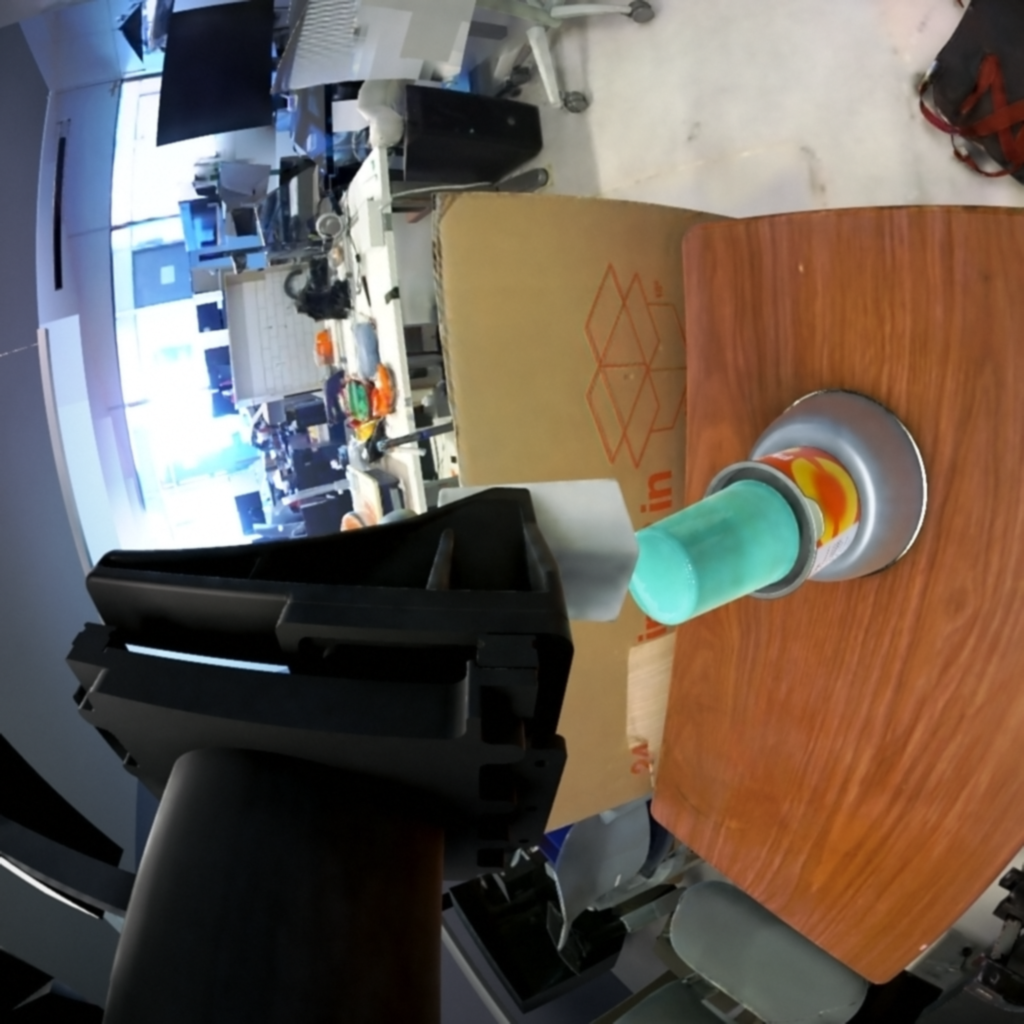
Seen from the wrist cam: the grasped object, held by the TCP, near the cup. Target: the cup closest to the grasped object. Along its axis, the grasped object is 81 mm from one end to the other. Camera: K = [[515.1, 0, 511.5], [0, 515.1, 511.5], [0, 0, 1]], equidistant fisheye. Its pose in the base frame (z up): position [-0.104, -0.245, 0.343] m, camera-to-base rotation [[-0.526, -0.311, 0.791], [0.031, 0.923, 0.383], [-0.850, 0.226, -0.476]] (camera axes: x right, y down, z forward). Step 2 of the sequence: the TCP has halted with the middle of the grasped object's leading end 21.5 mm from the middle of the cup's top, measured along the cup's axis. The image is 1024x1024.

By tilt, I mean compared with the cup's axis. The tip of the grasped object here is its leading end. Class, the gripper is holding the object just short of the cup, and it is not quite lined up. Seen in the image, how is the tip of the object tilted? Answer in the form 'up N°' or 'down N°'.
down 20°
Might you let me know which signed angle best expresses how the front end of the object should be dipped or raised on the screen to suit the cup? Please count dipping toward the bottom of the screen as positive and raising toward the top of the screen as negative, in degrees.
-20°
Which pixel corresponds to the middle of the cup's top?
(656, 578)
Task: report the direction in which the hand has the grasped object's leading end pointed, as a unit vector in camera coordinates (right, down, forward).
[1.00, 0.01, 0.08]
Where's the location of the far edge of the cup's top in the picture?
(627, 588)
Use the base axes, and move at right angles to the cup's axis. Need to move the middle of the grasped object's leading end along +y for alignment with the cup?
yes
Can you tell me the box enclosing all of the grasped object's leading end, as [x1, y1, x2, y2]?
[598, 476, 641, 624]
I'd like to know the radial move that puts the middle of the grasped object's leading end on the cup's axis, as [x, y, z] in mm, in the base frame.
[0.0, 18.2, 0.0]
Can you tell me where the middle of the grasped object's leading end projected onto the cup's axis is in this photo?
(614, 596)
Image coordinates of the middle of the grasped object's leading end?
(617, 550)
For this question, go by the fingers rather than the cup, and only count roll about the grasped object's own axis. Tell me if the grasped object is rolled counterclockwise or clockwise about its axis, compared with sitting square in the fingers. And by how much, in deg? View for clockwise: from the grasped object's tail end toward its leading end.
9° clockwise
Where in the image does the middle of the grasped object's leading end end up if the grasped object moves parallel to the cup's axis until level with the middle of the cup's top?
(661, 534)
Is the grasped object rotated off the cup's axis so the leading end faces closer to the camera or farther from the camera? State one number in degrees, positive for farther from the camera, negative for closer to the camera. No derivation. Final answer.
-20
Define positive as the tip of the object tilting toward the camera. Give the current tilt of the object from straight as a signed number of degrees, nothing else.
20
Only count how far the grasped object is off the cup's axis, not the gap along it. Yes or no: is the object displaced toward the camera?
Yes
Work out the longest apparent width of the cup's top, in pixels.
100
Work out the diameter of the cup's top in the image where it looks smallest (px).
66
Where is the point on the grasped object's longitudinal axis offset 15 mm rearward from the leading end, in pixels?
(573, 550)
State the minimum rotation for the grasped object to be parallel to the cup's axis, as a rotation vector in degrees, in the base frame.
[-4, -27, 0]
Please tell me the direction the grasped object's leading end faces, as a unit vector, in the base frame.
[-0.46, 0.07, -0.89]
